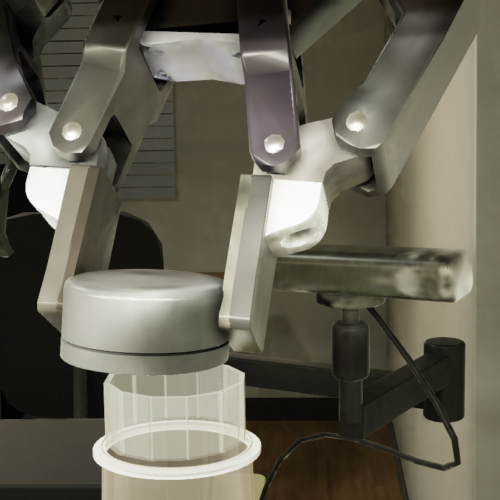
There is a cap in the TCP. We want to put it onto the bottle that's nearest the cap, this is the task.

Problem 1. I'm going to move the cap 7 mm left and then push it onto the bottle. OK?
No. That move goes the wrong way. Tilt the cap's rear end 4° left, pivoting on its lower end. Move the cap 7 mm right. Then guide it straight on.
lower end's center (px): (144, 357)
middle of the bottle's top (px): (174, 377)
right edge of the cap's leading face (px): (228, 360)
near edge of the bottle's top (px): (176, 397)
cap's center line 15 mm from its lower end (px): (148, 293)
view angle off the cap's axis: 77°
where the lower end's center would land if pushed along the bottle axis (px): (145, 378)
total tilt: 4°
